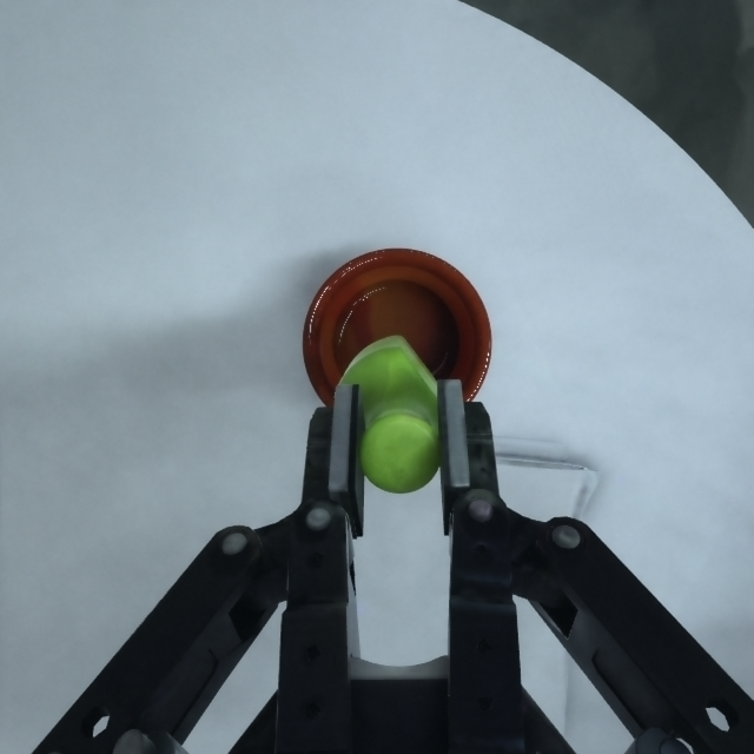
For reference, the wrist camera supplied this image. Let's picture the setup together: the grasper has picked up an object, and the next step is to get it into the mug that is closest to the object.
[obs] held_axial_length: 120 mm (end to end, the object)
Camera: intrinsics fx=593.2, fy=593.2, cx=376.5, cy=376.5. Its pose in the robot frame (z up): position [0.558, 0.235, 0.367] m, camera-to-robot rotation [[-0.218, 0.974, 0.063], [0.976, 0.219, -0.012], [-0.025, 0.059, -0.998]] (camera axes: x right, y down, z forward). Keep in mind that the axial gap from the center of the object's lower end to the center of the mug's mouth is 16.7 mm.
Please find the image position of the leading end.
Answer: [399, 371]

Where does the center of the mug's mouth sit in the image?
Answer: [396, 344]

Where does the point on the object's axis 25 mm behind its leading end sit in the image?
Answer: [399, 382]

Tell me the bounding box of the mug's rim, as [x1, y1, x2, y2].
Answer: [310, 256, 483, 430]

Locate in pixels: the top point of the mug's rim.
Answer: [396, 256]

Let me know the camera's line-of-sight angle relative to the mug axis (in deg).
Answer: 0

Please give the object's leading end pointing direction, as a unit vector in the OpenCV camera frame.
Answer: [0.04, -0.18, 0.98]

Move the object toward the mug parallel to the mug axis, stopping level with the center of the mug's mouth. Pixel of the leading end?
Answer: [398, 370]

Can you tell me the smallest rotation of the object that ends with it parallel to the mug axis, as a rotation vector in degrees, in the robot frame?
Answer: [1, -7, 0]

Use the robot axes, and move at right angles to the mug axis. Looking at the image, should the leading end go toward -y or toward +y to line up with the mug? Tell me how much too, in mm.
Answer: 4 mm -y

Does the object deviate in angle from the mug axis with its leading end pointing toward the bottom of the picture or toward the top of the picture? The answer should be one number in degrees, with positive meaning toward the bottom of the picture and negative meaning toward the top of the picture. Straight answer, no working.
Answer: -7

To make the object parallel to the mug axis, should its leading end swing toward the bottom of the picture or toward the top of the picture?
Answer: Down

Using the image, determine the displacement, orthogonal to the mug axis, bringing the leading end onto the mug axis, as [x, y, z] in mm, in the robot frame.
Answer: [-11.9, -3.7, 0.0]

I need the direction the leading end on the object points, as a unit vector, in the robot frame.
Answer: [-0.12, -0.02, -0.99]

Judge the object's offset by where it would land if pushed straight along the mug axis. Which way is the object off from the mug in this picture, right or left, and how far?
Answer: Right, 1 mm

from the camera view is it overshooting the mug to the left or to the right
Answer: to the right

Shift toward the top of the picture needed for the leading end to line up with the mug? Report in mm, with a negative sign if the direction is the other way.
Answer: +12

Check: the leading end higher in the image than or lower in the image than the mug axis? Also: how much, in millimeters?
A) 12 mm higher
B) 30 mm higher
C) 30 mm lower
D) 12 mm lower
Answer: D
